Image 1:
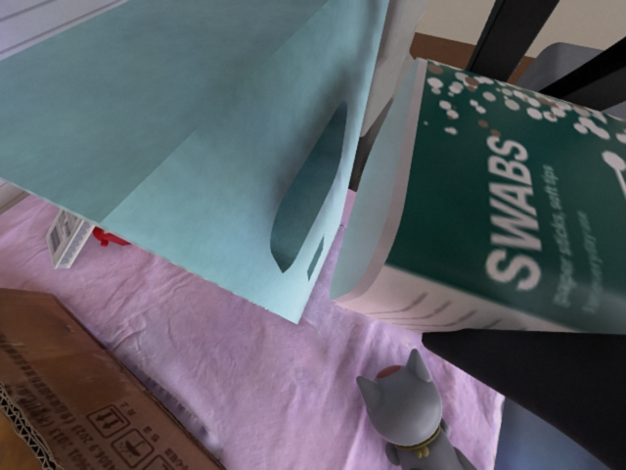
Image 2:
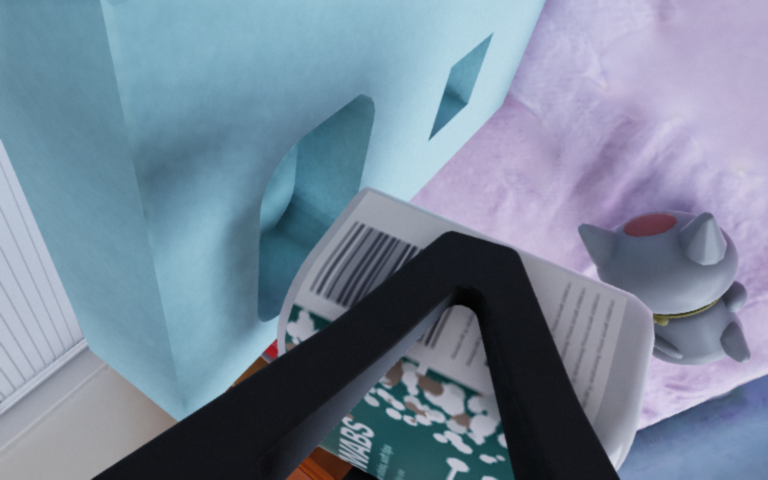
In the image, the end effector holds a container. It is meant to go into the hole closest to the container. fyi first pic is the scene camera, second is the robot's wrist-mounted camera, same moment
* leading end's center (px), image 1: (368, 185)
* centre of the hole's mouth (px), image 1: (316, 189)
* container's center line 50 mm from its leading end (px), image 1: (546, 244)
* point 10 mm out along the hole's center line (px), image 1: (340, 197)
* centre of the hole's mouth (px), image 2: (314, 218)
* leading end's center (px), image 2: (328, 315)
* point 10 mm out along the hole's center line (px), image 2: (346, 239)
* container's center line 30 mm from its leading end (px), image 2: (447, 371)
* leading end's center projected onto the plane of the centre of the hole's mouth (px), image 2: (268, 273)
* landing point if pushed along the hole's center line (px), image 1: (308, 166)
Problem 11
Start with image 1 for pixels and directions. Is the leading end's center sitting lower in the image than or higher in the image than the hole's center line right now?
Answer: higher
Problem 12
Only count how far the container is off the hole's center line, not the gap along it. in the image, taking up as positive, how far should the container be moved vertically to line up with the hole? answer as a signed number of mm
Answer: -6.3 mm
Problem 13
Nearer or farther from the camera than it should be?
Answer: nearer
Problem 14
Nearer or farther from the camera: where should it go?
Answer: farther
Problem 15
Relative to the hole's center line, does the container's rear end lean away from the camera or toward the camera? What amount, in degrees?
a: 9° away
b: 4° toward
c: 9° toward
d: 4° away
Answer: a
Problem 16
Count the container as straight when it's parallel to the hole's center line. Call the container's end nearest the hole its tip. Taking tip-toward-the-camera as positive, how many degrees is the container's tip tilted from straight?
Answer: 9 degrees
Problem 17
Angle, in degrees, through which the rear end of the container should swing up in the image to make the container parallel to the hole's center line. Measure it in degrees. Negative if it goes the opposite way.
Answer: 0
